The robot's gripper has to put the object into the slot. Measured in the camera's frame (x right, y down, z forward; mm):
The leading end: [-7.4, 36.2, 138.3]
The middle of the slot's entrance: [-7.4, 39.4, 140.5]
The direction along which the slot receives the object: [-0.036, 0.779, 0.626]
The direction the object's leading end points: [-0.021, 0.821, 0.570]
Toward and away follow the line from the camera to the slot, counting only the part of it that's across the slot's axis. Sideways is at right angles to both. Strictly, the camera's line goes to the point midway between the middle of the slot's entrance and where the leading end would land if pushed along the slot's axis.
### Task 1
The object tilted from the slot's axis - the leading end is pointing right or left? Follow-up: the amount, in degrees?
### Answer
Right, 1°
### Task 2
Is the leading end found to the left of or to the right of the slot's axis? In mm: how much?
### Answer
Left, 0.1 mm
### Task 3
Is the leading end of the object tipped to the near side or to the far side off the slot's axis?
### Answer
Near side
